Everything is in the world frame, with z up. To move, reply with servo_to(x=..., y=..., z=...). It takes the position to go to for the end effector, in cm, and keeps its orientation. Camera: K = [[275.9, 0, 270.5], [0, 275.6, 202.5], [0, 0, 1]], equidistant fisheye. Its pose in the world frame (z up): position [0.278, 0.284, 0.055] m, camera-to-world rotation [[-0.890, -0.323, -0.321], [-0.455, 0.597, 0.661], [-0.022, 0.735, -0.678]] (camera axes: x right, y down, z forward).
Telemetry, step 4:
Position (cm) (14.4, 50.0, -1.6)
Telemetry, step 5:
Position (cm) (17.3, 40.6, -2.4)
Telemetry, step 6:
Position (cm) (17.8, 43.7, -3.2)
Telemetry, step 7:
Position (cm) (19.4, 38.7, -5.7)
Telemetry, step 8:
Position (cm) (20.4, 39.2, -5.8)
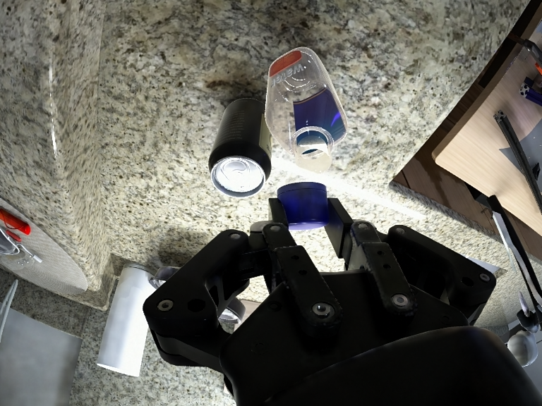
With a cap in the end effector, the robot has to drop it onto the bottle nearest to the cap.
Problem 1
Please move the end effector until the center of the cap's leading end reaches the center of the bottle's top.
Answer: servo_to(x=19.6, y=38.6, z=-8.4)
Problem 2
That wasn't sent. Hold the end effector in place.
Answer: servo_to(x=20.4, y=39.2, z=-5.8)
